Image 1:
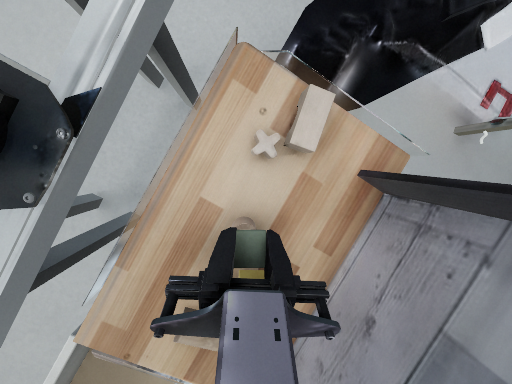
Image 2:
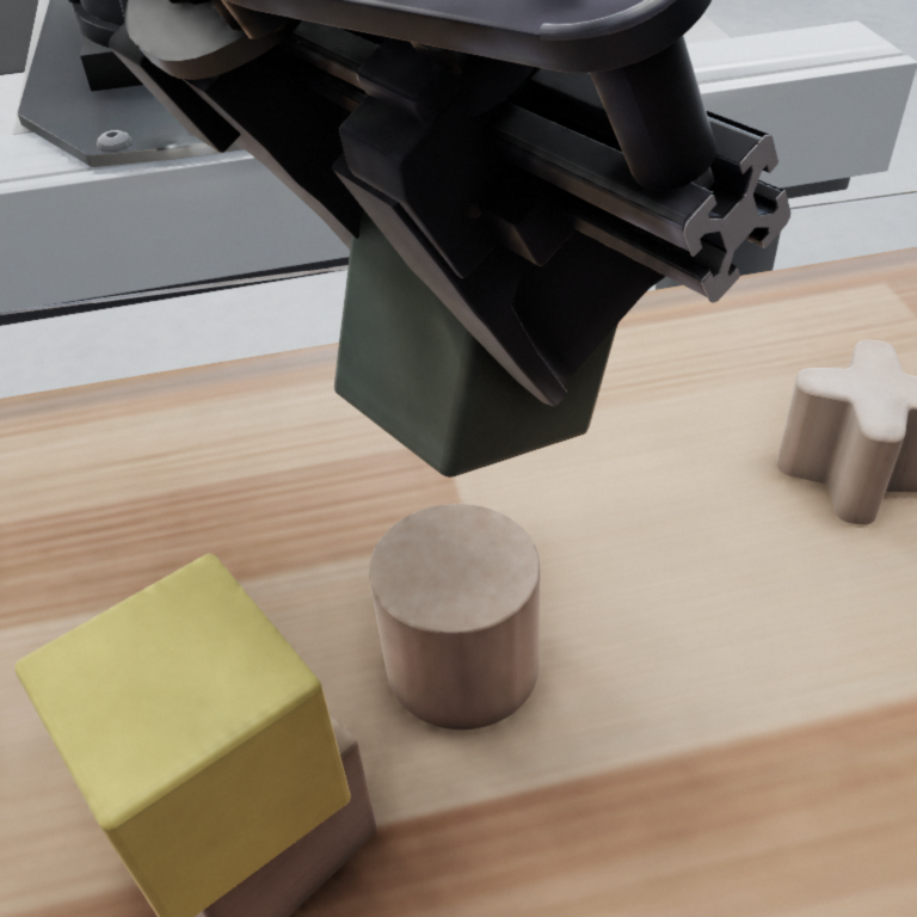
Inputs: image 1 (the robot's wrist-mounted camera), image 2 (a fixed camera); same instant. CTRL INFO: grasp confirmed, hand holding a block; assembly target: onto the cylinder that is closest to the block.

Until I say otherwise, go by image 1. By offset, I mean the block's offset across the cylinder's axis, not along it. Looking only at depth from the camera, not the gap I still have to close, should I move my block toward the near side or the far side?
Toward the far side.
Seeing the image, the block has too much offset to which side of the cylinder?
The right
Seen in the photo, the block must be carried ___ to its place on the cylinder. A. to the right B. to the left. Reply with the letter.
B
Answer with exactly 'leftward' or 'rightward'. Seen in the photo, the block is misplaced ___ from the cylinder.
rightward
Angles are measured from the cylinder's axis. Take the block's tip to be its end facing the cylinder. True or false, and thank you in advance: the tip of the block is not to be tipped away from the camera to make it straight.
True
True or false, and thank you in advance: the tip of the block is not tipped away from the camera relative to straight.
False
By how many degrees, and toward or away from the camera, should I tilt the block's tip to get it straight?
17 degrees, toward the camera.
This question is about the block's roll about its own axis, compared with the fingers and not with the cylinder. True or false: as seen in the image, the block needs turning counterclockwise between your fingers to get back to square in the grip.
False
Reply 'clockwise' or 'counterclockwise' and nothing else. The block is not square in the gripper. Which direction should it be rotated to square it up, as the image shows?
clockwise
